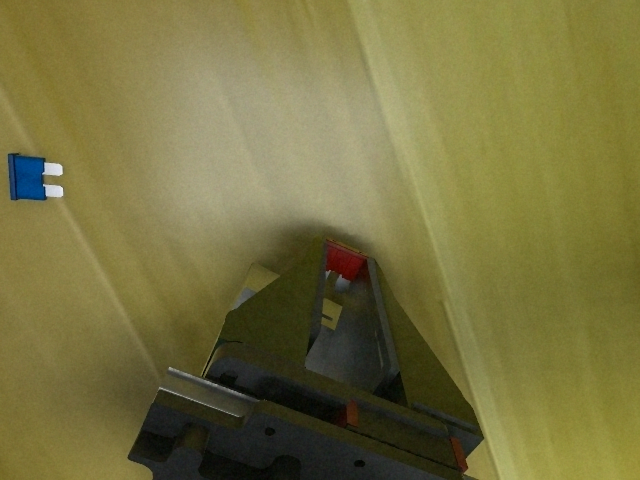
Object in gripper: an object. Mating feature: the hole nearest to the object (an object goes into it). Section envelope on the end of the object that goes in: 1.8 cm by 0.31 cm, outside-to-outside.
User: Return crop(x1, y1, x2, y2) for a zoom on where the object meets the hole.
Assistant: crop(280, 230, 400, 350)
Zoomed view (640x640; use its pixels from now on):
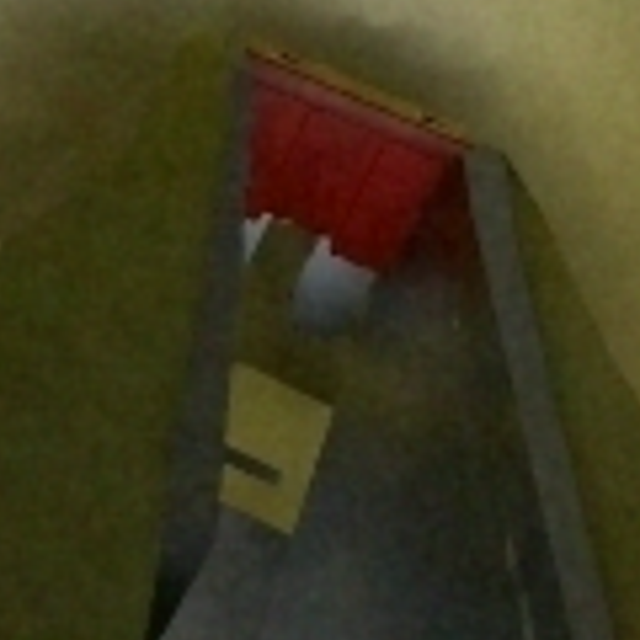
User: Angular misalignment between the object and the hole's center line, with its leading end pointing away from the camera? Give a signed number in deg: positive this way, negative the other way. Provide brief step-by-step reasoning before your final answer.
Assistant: If it were straight, the object would be seen about 73° from end-on
It's seen about 72° from end-on
Its rear end leans 73 - 72 = 1° towards the camera, so its leading end points away from the camera
Final answer: 1
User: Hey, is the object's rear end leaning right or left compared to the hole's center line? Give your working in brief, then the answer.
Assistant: Leading end at (254, 310)
10 mm back along its center line: (308, 198)
If it were straight, that would be at (319, 203)
The difference has a component of 11.7 px left
At about 13.04 px/mm, that's 11.7 / 13.04 = 0.9 mm
Its rear end leans asin(0.9 / 10) = 5° that way, so its leading end points right
Final answer: left
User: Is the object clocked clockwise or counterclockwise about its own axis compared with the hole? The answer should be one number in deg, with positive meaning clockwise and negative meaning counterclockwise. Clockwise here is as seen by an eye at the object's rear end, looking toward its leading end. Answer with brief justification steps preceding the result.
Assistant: Across its leading end, its midline runs from (171, 275) to (337, 345)
Matched to the hole, that would run from (171, 277) to (337, 343)
So it's rolled about 2° clockwise
Final answer: 2
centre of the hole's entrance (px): (183, 431)
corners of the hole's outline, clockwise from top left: (78, 369), (283, 471), (288, 494), (78, 390)
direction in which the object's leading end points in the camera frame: [-0.41, 0.89, 0.22]
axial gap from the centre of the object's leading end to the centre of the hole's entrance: 12.2 mm
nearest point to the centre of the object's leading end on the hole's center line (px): (259, 305)
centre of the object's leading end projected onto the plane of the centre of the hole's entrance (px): (178, 437)
